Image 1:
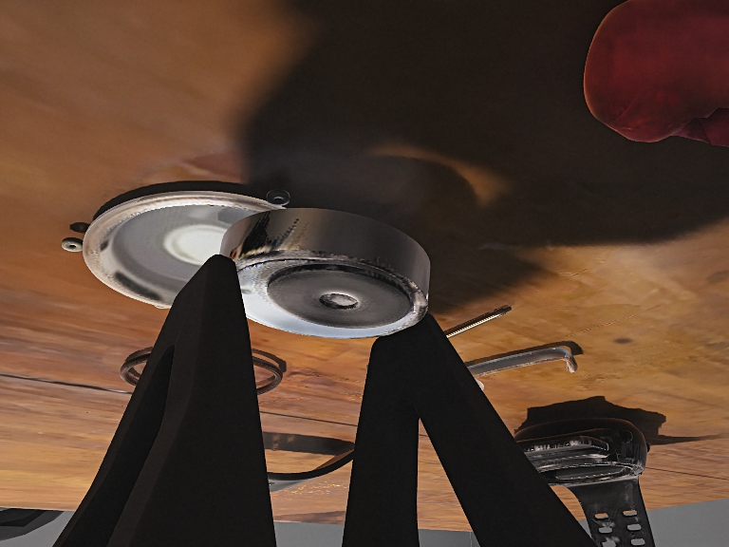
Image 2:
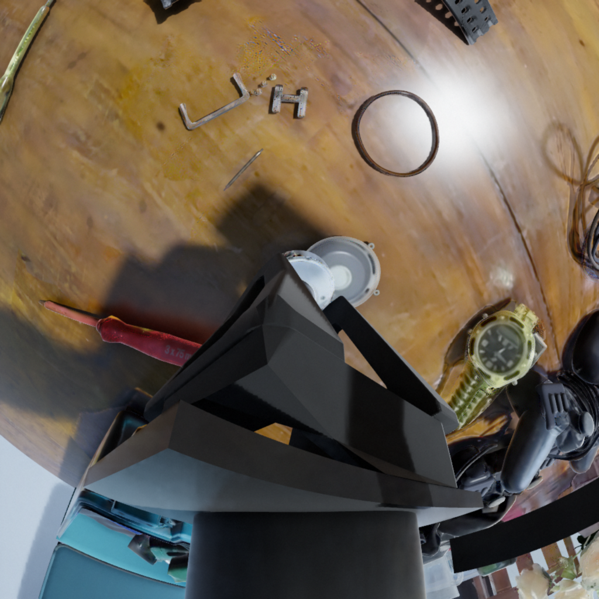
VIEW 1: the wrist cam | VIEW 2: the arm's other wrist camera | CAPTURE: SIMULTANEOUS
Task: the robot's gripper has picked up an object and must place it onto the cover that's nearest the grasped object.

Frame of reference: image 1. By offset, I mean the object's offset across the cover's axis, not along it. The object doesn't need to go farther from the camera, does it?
Yes, it does.
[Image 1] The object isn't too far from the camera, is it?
No, it isn't.
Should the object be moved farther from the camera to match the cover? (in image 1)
Yes
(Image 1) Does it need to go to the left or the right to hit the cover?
left
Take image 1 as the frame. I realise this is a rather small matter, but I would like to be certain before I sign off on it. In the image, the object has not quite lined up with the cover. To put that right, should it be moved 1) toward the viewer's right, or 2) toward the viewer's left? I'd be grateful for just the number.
2
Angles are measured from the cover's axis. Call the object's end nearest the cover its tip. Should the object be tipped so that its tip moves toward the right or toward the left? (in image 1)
Its tip should move toward the left.
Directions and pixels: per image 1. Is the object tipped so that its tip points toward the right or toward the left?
Its tip points toward the right.
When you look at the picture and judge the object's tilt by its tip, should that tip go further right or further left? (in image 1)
The tip should go further left.
